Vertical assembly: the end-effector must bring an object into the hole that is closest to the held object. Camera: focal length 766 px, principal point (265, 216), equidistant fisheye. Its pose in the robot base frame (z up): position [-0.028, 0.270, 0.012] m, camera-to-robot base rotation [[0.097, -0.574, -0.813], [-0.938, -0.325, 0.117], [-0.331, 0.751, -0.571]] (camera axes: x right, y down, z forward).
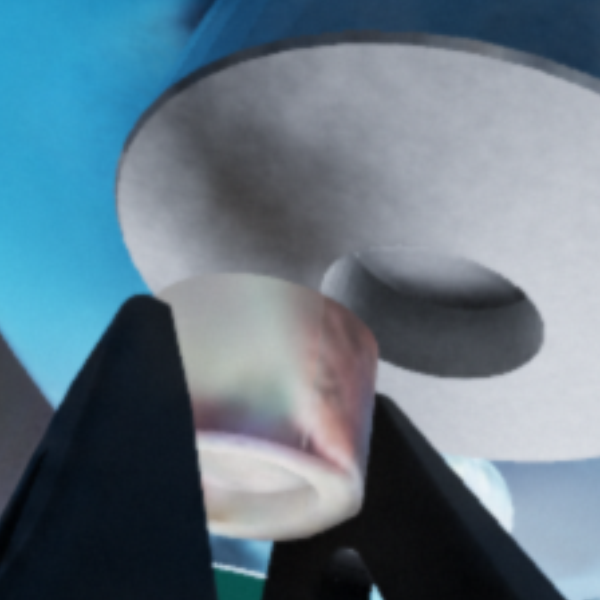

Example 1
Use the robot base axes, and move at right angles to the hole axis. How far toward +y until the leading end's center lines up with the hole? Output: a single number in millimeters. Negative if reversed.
-14.4
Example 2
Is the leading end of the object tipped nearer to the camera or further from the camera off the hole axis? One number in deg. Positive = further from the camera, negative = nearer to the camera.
+4
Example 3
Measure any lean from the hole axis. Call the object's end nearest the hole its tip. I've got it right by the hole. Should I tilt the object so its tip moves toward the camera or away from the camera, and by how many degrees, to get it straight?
Tip toward the camera, 4°
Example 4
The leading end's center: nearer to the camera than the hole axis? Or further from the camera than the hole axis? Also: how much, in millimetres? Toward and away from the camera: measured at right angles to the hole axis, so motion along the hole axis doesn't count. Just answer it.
0.1 mm nearer
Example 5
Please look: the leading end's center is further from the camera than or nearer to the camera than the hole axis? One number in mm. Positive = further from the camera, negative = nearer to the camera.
-0.1
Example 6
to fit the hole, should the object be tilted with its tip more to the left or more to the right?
right
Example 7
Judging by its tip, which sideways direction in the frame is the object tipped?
Left
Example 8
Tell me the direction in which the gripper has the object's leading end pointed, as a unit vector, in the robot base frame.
[-0.08, 0.17, -0.98]
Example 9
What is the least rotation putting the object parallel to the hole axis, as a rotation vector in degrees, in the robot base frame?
[-10, -5, 0]
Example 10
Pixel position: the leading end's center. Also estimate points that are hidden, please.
(260, 344)
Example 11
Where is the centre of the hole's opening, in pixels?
(428, 319)
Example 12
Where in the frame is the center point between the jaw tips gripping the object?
(235, 388)
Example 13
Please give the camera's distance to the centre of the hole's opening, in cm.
7.5 cm
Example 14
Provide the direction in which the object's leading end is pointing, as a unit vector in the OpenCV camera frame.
[0.16, -0.75, 0.65]
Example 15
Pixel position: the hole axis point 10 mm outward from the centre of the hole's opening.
(404, 410)
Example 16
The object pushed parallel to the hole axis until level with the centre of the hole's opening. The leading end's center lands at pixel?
(288, 273)
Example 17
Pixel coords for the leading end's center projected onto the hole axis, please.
(408, 394)
